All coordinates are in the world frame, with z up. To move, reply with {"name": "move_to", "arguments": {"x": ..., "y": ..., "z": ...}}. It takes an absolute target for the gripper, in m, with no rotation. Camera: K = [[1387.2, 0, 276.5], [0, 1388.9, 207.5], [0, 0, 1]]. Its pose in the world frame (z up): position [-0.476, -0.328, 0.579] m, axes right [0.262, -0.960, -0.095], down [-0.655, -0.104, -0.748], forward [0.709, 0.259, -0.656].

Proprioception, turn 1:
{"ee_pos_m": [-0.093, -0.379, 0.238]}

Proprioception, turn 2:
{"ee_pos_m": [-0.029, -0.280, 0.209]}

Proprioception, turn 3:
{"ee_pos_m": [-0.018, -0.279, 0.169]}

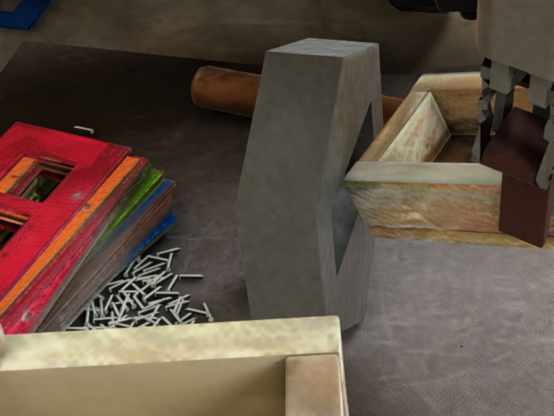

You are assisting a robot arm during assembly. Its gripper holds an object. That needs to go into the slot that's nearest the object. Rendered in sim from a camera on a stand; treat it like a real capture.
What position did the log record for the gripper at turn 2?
[-0.029, -0.280, 0.209]
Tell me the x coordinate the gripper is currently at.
-0.018 m
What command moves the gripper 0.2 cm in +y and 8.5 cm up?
{"name": "move_to", "arguments": {"x": -0.018, "y": -0.277, "z": 0.254}}
